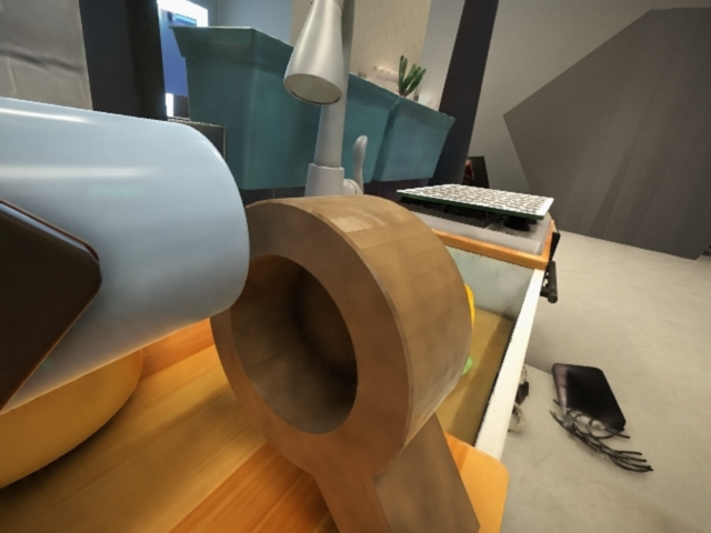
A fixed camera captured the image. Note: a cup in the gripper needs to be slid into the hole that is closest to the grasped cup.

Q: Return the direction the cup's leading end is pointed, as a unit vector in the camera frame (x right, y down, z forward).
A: [0.61, -0.24, 0.75]

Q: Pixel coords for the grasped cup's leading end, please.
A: [196, 223]

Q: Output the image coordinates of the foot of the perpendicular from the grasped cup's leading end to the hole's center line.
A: [241, 366]

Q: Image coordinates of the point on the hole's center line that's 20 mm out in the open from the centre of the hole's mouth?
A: [202, 385]

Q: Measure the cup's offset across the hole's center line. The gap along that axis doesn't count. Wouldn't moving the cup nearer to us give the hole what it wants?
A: Yes

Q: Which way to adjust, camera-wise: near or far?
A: Near.

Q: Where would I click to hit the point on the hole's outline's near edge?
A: [352, 341]

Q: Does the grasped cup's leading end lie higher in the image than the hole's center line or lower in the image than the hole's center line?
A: higher

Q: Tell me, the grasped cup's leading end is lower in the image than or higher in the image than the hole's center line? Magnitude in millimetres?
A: higher, 31.3 mm

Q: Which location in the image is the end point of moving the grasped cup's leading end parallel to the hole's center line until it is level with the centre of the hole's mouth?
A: [244, 218]

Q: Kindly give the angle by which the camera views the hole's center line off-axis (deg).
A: 56°

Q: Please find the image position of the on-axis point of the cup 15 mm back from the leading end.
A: [113, 235]

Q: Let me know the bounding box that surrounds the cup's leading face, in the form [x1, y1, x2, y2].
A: [153, 124, 253, 309]

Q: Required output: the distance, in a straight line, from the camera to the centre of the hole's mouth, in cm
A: 8.3 cm

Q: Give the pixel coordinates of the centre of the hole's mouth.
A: [284, 345]
